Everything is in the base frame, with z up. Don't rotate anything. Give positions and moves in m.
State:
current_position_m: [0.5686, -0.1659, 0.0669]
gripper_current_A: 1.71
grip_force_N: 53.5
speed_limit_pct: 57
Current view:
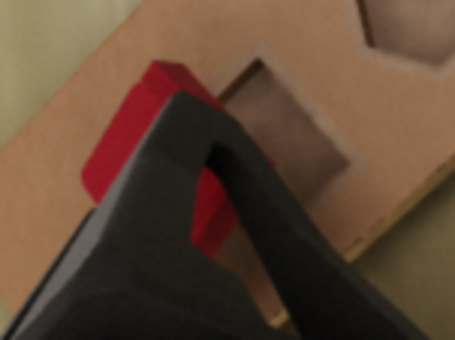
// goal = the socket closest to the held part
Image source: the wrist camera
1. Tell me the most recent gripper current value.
1.71 A
